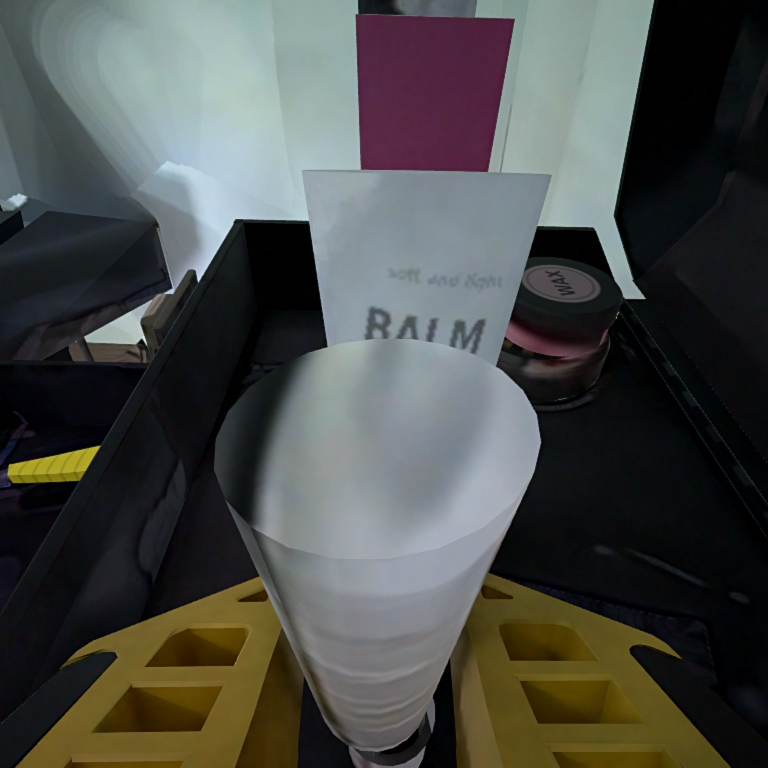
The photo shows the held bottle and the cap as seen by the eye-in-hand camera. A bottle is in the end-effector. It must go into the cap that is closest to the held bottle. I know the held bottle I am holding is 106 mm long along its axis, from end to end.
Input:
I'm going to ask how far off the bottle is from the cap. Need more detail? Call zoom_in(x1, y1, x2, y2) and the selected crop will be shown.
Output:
zoom_in(230, 518, 480, 768)
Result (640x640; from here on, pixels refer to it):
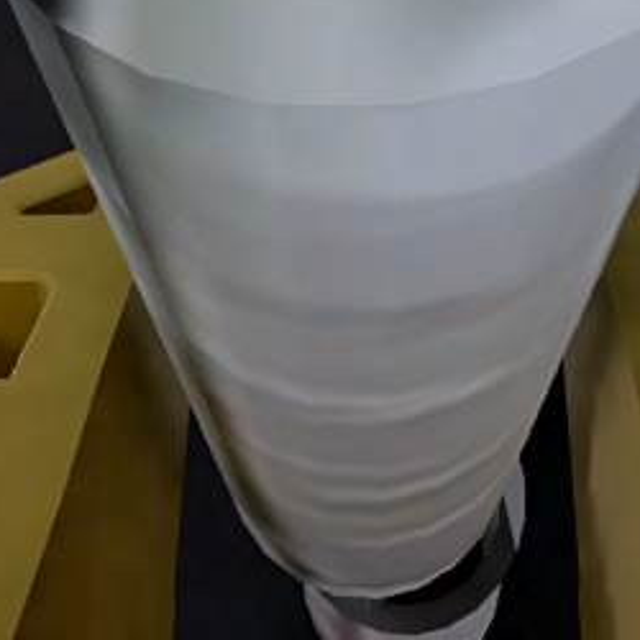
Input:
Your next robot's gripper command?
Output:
Swing the bottle's tail end 4 deg away from the viewer, pivoting on its lower end. Shift the bottle 4 mm to the right and 2 mm away from the viewer. Then push it straight in.
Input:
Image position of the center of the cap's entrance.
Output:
(405, 490)
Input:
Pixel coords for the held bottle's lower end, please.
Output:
(364, 499)
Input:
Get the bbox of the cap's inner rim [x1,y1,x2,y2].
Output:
[310, 388, 500, 602]
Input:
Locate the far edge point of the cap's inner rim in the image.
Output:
(408, 386)
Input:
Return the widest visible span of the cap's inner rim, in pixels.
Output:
217
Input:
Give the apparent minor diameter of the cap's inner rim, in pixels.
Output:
190
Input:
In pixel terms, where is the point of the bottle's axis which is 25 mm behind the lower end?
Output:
(366, 417)
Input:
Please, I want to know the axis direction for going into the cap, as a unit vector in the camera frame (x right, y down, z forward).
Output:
[-0.02, 0.77, 0.64]
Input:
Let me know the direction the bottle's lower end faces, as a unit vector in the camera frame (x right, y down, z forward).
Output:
[-0.02, 0.72, 0.69]
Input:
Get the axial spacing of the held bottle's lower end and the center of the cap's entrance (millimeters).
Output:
3
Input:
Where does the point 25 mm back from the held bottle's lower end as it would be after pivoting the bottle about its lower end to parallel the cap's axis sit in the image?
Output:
(365, 396)
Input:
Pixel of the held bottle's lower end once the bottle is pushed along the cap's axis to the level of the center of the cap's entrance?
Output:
(364, 510)
